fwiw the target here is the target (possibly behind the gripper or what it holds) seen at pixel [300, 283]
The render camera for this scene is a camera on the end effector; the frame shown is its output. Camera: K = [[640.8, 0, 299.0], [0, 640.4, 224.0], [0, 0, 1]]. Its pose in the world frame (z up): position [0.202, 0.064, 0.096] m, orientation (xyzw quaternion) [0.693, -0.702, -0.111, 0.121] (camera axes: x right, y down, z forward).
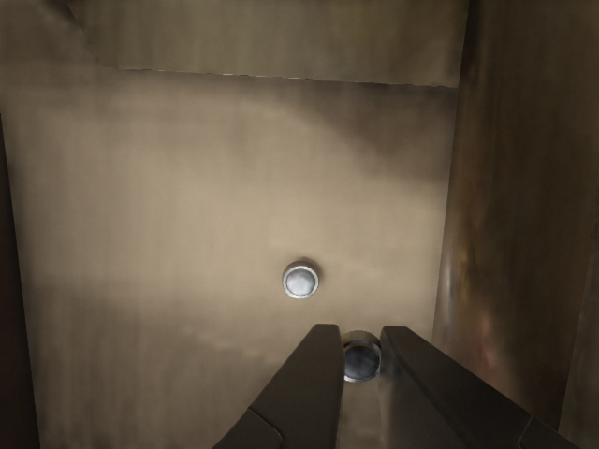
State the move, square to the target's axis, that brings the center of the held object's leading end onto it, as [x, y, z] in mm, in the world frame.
[-5.1, 9.0, 0.0]

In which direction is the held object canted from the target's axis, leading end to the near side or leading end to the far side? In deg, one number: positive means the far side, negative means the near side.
0

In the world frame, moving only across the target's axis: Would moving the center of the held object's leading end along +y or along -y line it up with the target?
+y

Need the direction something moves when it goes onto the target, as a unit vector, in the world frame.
[0.00, 0.00, -1.00]

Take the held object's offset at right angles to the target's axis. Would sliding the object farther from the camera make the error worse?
No

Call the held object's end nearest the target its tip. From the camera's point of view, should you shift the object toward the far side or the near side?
The far side

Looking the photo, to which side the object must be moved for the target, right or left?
Left

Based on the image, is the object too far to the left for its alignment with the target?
No

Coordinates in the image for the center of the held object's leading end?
[357, 352]

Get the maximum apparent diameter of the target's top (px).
37 px

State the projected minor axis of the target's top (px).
34 px

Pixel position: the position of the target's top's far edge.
[302, 300]

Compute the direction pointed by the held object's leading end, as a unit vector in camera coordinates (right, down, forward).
[-0.01, -0.33, 0.94]

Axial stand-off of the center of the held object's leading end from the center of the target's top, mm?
40 mm

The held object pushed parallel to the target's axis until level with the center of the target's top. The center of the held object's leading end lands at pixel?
[339, 262]

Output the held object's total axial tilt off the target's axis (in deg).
0 degrees
